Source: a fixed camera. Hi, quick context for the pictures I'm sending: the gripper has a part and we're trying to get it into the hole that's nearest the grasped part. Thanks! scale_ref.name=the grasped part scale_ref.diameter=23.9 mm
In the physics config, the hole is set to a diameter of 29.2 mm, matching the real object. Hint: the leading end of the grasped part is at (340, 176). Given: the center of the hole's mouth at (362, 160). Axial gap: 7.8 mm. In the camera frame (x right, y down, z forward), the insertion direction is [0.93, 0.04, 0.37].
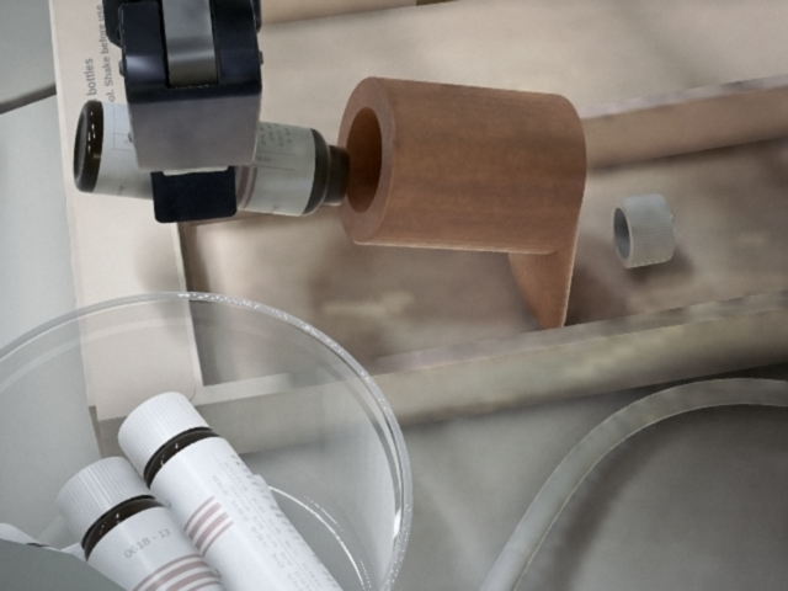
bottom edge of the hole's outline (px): (359, 213)
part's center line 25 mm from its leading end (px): (250, 165)
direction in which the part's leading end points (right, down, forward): [0.94, 0.09, 0.34]
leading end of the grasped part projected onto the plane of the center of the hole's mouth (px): (367, 178)

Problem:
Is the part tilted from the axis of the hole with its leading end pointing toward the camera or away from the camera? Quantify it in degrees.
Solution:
2° toward

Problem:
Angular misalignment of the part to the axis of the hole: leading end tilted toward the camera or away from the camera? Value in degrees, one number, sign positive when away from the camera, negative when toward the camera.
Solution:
-2

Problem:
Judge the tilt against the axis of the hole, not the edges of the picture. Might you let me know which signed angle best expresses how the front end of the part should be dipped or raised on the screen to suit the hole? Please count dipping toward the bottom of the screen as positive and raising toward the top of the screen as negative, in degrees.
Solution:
-3°

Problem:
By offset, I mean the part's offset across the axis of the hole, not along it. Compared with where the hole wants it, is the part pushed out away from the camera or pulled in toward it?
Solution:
Pulled in
